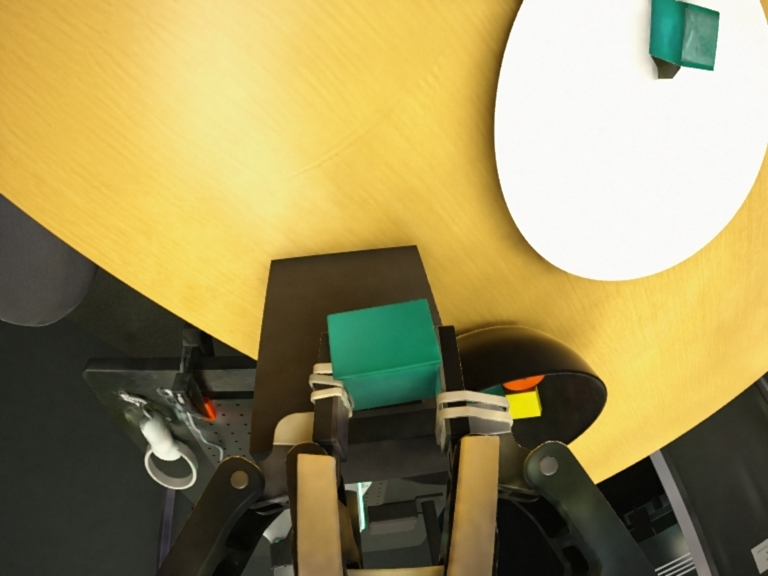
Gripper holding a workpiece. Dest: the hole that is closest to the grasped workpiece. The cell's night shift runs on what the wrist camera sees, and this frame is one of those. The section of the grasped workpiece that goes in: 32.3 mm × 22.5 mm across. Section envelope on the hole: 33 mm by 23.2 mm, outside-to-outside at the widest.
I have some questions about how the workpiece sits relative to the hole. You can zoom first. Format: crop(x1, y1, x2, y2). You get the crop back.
crop(310, 270, 540, 500)
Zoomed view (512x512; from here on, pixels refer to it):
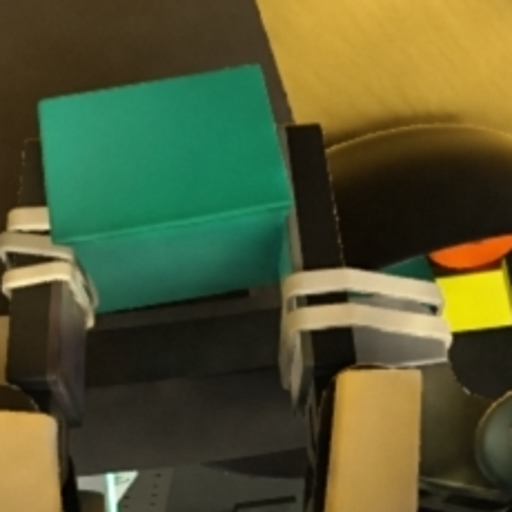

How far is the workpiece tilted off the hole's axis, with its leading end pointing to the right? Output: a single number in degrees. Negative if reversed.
+3.4

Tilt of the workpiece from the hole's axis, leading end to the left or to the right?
right

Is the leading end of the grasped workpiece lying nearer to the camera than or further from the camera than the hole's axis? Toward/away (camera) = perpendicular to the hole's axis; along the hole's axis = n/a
nearer

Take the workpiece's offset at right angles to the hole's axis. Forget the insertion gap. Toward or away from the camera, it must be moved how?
Away from the camera

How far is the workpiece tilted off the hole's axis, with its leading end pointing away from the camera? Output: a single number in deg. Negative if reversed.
+14.8

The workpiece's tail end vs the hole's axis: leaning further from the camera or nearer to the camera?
nearer

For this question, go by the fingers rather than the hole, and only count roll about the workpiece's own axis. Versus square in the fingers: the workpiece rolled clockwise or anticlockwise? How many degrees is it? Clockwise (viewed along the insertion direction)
anticlockwise, 6.4 degrees

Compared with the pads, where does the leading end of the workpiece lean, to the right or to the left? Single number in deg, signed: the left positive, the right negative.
-0.6

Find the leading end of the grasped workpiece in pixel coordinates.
(175, 238)

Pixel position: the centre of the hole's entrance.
(162, 251)

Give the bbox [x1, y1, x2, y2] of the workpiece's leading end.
[75, 163, 282, 315]

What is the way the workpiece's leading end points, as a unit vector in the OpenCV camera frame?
[0.08, 0.55, 0.83]

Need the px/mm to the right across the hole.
5.7

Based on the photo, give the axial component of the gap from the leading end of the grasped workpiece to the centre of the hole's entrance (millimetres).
6.9 mm

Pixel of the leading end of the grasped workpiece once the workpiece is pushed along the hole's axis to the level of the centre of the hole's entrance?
(176, 260)

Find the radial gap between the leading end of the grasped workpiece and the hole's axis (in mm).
3.0 mm
